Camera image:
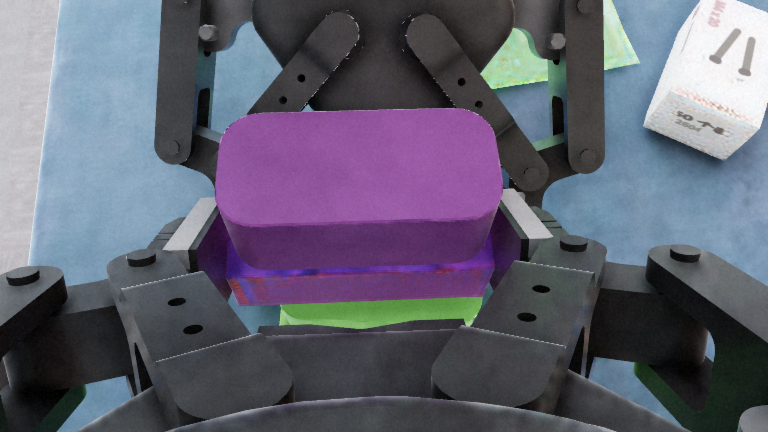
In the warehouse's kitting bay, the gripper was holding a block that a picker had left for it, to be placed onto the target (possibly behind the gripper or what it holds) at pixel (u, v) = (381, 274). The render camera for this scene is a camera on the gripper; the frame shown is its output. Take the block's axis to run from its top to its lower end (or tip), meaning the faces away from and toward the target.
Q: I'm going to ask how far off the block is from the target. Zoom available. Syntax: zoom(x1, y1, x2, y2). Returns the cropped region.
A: zoom(200, 22, 610, 432)
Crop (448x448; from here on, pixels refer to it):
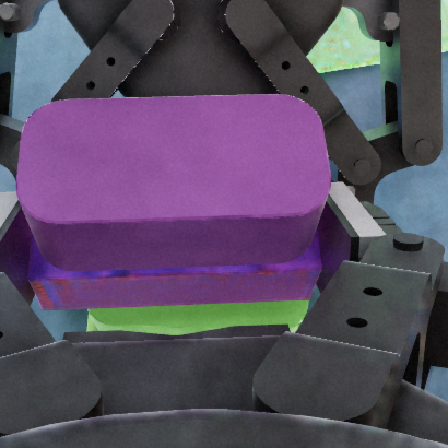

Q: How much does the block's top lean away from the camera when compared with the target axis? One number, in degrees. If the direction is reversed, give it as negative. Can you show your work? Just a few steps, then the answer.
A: Lower end at (175, 246)
30 mm back along its center line: (173, 184)
If it were straight, that would be at (173, 197)
The difference has a component of 13.2 px away from the camera
At about 4.33 px/mm, that's 13.2 / 4.33 = 3.0 mm
Its top leans asin(3.0 / 30) = 6° that way, so its lower end points towards the camera
Answer: 6

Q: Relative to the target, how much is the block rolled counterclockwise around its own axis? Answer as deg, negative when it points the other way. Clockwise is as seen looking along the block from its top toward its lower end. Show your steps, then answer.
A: Across its lower end, its midline runs from (45, 250) to (303, 242)
Matched to the target, that would run from (46, 241) to (304, 250)
So it's rolled about 4° counterclockwise
Answer: 4

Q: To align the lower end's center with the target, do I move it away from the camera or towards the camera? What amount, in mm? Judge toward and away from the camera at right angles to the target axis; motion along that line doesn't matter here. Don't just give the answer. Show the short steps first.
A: Lower end at (175, 246), target at (197, 275)
Gap along the axis ≈ 18.2 mm
Pushed straight on, it lands at (176, 269)
Its miss has a component of 6.9 px away from the camera
Scale that way ≈ 3.51 px/mm
Offset = 6.9 / 3.51 = 2.0 mm
Answer: 2.0 mm towards

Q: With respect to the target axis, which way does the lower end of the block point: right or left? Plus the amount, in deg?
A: 0°
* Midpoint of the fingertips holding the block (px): (174, 229)
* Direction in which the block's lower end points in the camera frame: [-0.02, 0.48, 0.88]
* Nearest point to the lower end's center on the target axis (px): (198, 253)
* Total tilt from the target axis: 6°
